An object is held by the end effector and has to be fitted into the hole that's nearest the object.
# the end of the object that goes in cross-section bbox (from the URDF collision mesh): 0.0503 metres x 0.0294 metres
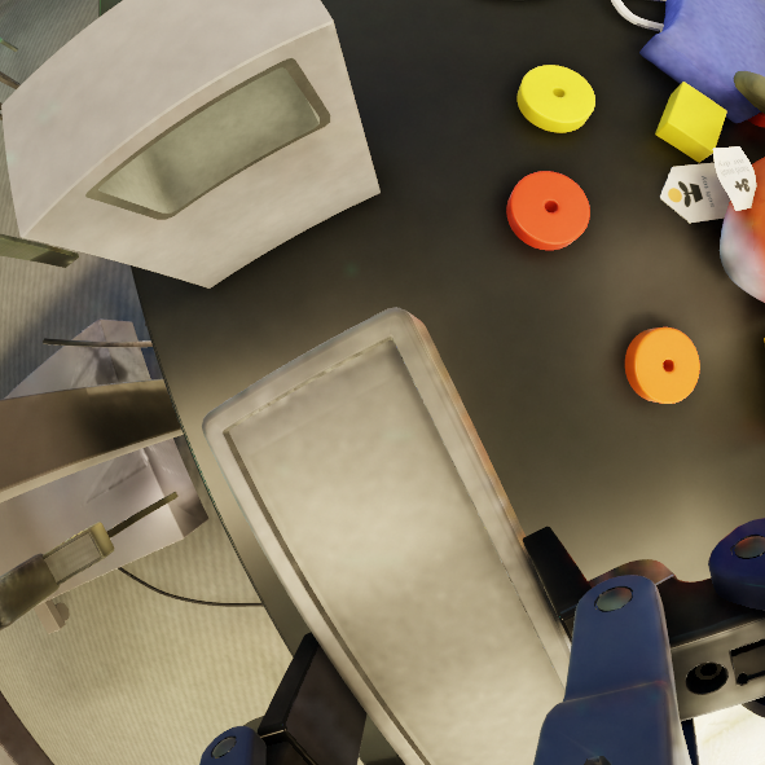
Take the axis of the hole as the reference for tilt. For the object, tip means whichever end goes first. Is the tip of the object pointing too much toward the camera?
No
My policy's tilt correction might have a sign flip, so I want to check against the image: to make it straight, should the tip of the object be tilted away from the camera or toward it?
The tip should be tilted toward the camera.
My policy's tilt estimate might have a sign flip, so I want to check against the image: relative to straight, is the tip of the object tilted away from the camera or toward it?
The tip is tilted away from the camera.
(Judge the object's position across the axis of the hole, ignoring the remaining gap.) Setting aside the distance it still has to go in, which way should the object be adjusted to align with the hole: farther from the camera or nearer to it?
Farther
